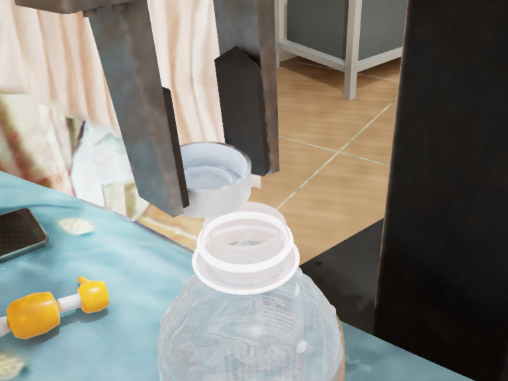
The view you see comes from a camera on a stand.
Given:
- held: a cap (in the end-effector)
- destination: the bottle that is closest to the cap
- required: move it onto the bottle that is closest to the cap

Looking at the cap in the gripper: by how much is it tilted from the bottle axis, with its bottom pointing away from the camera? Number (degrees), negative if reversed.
3

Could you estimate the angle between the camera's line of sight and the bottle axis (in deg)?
55°

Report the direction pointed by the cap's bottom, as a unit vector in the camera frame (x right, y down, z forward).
[-0.02, 0.82, 0.57]

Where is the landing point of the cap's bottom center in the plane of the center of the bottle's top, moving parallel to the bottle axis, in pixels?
[206, 203]

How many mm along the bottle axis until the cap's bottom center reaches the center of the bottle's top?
5.3 mm

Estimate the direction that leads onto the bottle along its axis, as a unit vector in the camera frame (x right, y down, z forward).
[0.03, 0.85, 0.53]

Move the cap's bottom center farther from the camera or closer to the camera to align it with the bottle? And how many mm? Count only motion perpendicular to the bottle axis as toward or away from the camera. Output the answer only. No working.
closer, 15.2 mm

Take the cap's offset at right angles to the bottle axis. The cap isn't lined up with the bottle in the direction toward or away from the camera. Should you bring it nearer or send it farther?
Nearer

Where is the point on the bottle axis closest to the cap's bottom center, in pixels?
[243, 212]

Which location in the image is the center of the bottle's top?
[244, 224]
